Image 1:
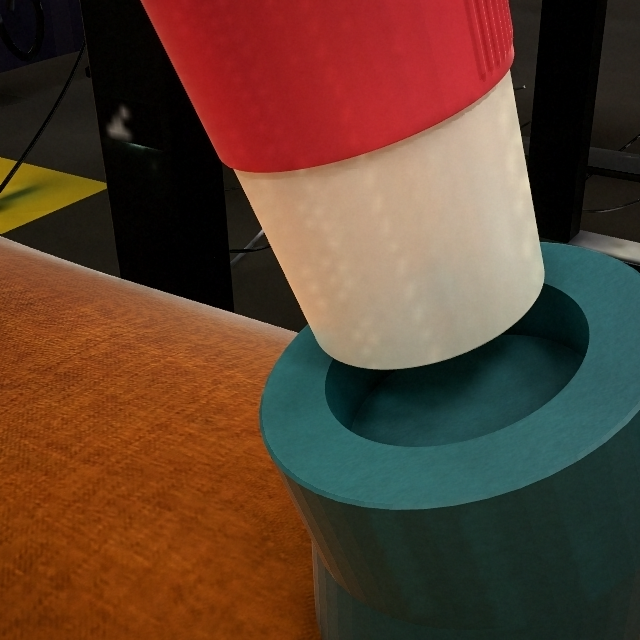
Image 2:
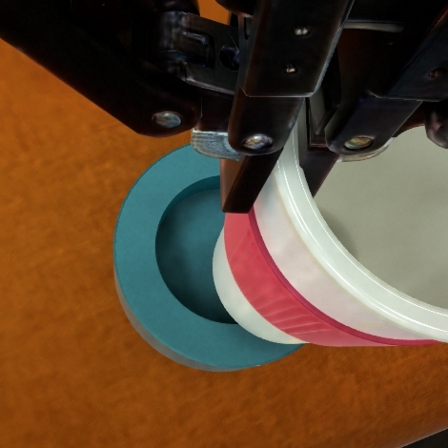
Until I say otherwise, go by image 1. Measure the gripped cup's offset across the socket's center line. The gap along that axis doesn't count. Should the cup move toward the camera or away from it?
toward
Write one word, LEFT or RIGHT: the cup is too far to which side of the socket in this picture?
LEFT
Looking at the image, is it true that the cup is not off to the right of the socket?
Yes
